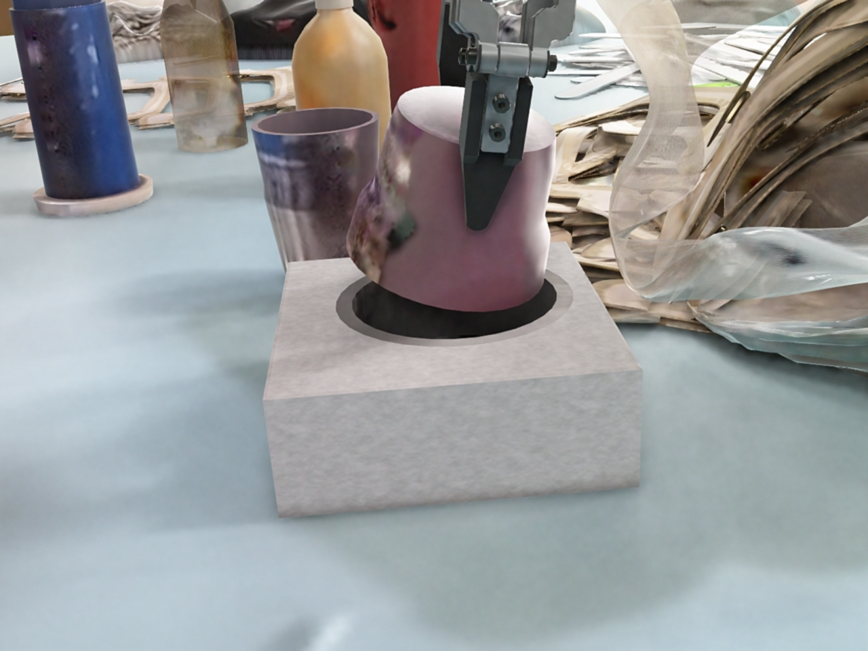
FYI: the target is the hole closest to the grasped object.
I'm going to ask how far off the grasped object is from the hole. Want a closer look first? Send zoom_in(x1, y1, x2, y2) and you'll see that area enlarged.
zoom_in(260, 50, 630, 420)
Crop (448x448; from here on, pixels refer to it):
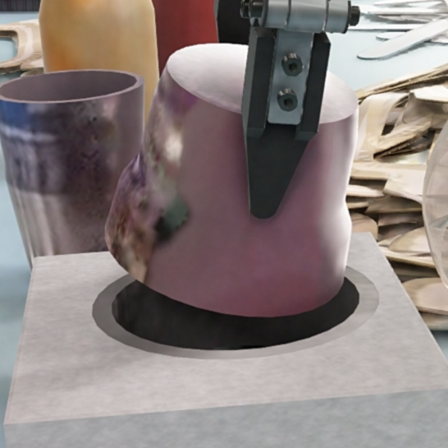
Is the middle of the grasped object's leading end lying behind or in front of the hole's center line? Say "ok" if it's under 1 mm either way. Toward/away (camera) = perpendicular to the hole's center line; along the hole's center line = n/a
Behind
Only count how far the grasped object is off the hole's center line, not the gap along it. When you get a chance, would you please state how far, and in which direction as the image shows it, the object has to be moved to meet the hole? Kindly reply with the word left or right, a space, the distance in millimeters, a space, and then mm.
right 2.4 mm
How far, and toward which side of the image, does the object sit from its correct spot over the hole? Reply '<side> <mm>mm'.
left 2.4mm
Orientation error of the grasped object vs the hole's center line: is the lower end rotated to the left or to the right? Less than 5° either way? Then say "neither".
Left
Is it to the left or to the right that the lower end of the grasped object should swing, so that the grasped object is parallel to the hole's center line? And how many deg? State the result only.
Right, 14°
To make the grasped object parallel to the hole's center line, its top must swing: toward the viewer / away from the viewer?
Away
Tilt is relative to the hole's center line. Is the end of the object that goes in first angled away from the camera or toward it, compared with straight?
away
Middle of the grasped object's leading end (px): (225, 249)
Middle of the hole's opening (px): (235, 299)
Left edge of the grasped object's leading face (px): (104, 229)
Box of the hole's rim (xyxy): [111, 256, 359, 350]
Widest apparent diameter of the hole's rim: 248 px
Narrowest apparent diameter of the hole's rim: 93 px
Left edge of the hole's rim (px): (111, 305)
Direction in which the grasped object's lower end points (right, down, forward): [-0.19, 0.83, 0.53]
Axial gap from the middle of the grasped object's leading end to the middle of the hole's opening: 17.1 mm
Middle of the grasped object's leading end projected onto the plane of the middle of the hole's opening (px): (227, 296)
